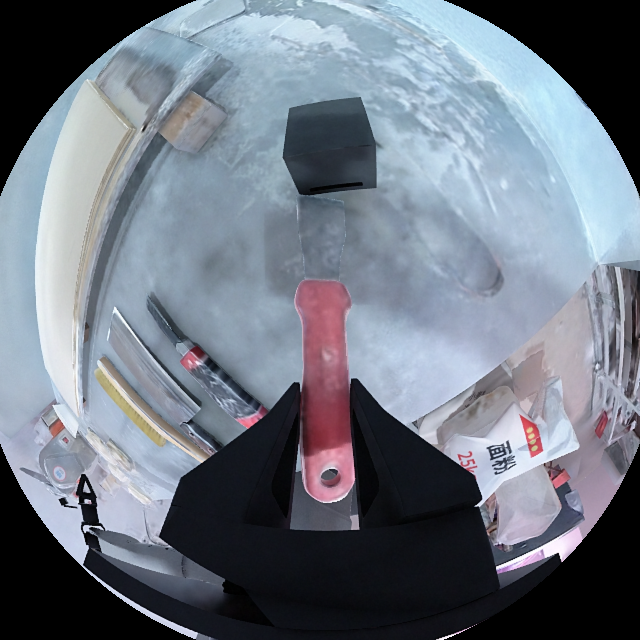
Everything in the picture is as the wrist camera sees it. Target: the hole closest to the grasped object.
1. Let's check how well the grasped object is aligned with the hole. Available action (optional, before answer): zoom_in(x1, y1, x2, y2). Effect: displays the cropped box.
zoom_in(170, 90, 460, 380)
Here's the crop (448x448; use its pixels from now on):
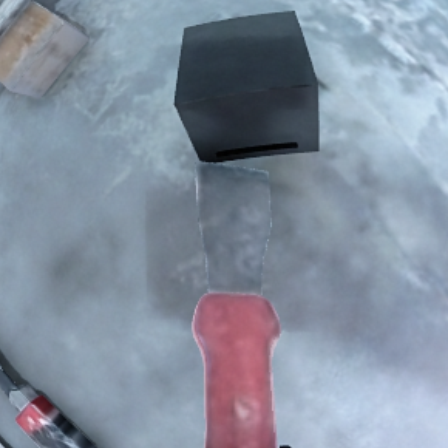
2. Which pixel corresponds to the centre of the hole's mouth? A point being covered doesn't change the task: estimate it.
(256, 149)
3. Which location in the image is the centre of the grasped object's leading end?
(232, 165)
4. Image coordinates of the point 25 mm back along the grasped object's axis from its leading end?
(234, 219)
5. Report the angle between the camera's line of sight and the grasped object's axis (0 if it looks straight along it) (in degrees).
52
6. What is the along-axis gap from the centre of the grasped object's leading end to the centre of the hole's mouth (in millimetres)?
3
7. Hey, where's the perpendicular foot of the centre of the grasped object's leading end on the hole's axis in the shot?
(256, 154)
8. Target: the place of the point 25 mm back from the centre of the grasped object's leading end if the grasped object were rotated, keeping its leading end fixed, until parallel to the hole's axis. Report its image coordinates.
(233, 218)
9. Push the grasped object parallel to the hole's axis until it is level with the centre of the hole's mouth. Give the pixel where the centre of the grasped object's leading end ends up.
(232, 160)
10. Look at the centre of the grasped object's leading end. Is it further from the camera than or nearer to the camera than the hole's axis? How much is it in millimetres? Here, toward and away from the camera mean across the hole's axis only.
6 mm further
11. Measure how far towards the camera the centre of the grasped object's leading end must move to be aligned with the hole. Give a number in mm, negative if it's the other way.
6
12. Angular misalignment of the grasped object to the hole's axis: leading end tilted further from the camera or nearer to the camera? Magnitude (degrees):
3° nearer
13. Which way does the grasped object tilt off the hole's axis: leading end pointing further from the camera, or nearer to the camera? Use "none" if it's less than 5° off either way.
none
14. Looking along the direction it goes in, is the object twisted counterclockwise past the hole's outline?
No.
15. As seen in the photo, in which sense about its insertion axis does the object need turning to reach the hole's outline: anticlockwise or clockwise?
anticlockwise
